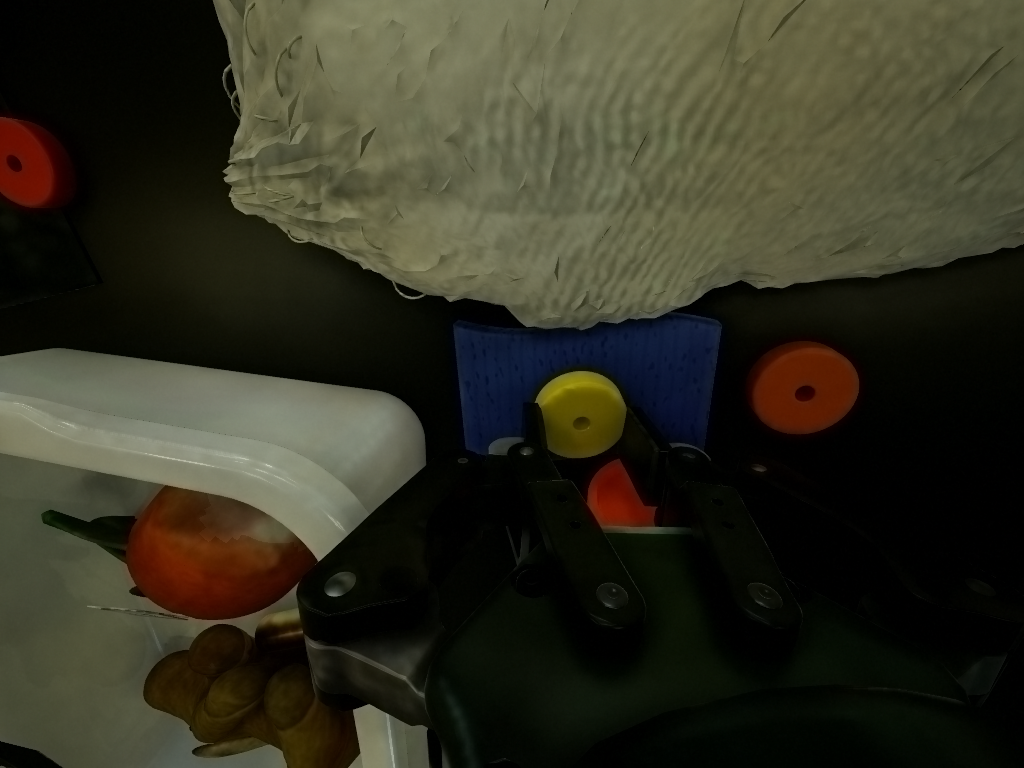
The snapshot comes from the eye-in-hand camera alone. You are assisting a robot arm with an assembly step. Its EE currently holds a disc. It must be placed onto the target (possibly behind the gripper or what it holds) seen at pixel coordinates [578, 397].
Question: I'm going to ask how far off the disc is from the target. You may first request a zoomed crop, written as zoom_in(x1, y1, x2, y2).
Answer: zoom_in(330, 140, 870, 680)
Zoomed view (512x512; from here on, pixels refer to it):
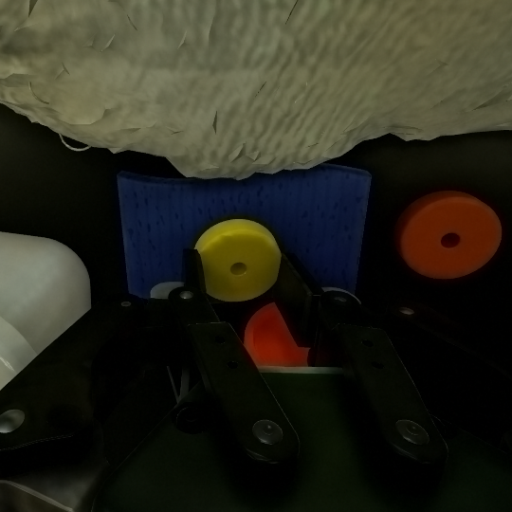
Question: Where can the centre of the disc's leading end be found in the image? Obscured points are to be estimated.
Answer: [234, 254]
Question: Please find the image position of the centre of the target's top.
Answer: [235, 244]
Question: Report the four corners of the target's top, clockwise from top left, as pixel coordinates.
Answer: [110, 176], [372, 164], [359, 310], [130, 304]
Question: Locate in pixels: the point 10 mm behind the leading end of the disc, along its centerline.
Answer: [238, 268]
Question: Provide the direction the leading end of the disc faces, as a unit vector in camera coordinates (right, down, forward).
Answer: [-0.02, -0.52, 0.86]
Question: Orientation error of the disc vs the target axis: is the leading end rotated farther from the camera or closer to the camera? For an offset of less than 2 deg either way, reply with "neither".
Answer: Closer
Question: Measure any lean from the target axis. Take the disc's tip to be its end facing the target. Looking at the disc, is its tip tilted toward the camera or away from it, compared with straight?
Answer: toward
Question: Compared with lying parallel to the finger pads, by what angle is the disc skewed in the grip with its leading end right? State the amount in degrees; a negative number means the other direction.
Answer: -0.7
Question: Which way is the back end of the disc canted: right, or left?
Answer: It's canted right.
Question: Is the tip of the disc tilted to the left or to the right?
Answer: The tip is tilted to the left.
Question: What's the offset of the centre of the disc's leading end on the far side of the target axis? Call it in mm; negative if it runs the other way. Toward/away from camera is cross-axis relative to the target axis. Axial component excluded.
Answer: 1.6
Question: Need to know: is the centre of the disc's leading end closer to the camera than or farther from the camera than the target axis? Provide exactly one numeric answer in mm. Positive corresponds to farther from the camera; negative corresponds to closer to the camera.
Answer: 1.6
